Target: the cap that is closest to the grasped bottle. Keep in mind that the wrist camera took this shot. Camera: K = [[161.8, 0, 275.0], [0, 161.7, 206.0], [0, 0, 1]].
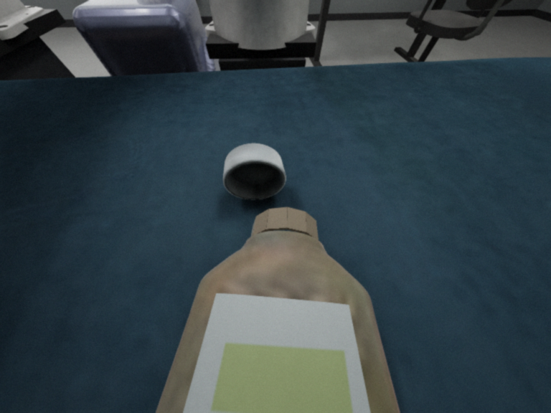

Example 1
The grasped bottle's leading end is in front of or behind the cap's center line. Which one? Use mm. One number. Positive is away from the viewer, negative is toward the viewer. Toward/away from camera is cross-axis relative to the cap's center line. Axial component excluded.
-1.4
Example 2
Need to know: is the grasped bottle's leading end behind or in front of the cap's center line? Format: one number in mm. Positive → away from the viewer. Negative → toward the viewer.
-1.4
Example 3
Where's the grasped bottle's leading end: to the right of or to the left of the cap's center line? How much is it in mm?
right, 14.3 mm
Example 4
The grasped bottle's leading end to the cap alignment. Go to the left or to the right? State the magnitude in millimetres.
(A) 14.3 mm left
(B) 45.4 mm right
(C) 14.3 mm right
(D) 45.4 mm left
A
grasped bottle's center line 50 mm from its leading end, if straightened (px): [303, 341]
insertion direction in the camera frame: [-0.13, -0.86, 0.49]
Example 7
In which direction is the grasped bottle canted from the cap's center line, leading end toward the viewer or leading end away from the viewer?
away
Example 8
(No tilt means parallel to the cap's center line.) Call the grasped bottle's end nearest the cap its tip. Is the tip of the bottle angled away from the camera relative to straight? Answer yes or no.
yes
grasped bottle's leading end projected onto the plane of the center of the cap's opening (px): [276, 179]
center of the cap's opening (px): [255, 183]
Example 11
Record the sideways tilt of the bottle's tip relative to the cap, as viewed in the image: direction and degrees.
Right, 11°
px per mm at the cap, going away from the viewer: 0.9
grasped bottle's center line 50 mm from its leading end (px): [279, 345]
